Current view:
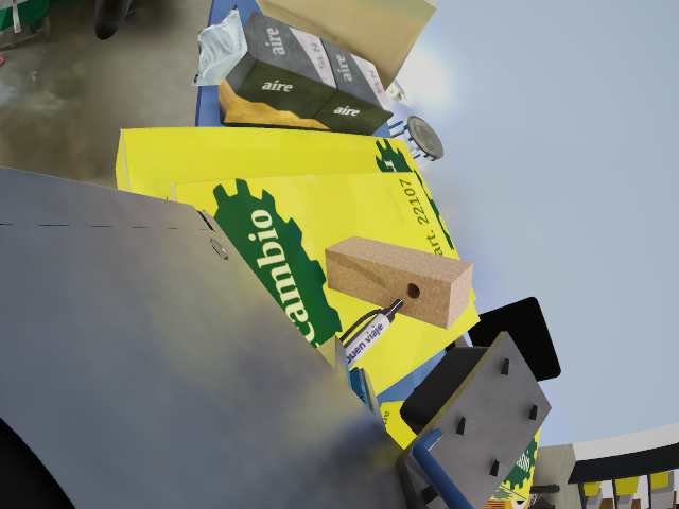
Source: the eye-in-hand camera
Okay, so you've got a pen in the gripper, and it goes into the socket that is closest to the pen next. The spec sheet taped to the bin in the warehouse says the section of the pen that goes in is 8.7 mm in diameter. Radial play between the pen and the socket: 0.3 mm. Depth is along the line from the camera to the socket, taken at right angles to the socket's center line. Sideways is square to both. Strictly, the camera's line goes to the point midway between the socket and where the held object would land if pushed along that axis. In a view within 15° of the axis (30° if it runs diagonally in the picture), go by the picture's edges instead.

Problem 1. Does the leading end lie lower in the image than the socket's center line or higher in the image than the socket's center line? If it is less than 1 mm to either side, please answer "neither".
neither
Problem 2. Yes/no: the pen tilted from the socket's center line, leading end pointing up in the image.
Yes
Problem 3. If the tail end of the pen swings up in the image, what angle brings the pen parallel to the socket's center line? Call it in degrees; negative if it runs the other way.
7
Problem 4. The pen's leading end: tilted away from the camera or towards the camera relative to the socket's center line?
Towards
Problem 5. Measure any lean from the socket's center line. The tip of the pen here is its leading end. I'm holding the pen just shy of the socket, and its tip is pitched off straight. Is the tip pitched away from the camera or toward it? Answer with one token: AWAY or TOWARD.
TOWARD
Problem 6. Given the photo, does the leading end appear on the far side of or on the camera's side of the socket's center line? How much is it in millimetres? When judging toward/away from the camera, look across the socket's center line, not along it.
7 mm to the far side
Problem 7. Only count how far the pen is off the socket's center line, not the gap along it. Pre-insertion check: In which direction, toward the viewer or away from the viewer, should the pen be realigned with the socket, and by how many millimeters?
Toward the viewer, 7 mm
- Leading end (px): (400, 302)
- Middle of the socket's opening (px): (412, 291)
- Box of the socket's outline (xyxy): [405, 283, 420, 298]
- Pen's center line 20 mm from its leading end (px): (377, 325)
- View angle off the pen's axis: 59°
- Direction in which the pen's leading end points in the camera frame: [0.68, -0.55, 0.49]
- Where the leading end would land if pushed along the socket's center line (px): (405, 298)
